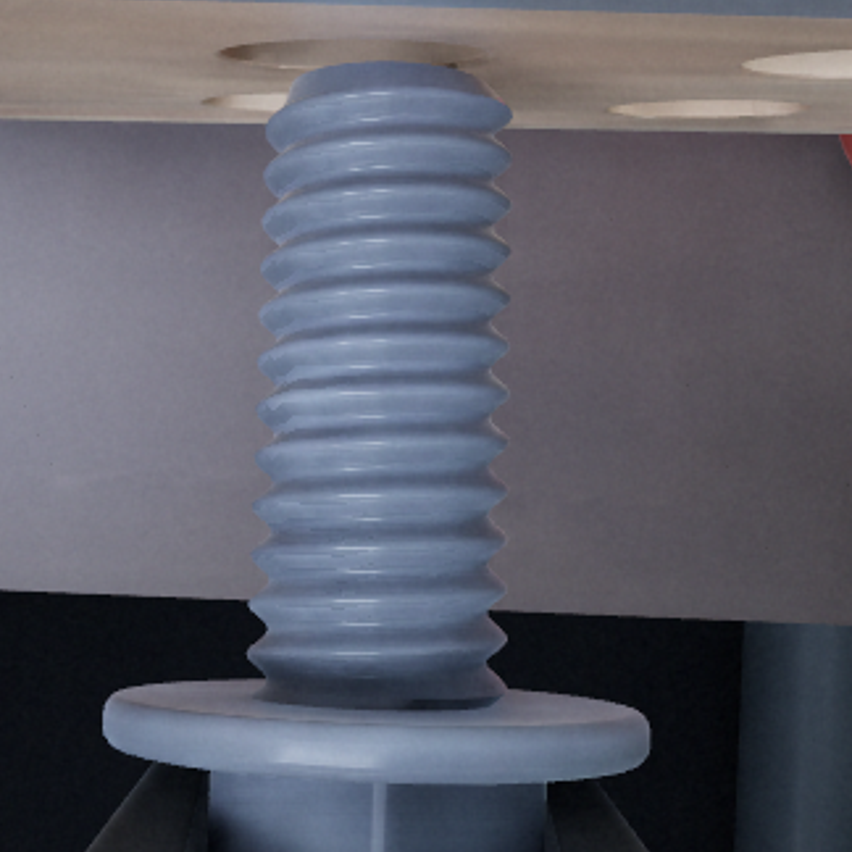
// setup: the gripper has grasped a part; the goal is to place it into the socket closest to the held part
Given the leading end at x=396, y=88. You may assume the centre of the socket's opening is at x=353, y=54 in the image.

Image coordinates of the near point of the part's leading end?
x=398, y=56

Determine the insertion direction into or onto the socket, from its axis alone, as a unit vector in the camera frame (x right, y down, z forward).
[0.01, -1.00, -0.02]

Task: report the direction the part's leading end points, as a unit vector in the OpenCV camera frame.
[0.03, -0.99, 0.15]

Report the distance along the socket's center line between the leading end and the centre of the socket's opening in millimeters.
2.2 mm

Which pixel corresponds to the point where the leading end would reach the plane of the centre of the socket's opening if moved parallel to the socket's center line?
x=397, y=55

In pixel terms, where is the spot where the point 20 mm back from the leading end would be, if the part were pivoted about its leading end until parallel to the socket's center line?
x=393, y=398

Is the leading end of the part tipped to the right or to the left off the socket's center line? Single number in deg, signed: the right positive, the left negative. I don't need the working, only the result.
1

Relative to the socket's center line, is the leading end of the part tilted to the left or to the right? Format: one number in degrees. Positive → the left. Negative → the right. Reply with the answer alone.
-1

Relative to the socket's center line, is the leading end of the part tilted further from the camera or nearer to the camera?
Further
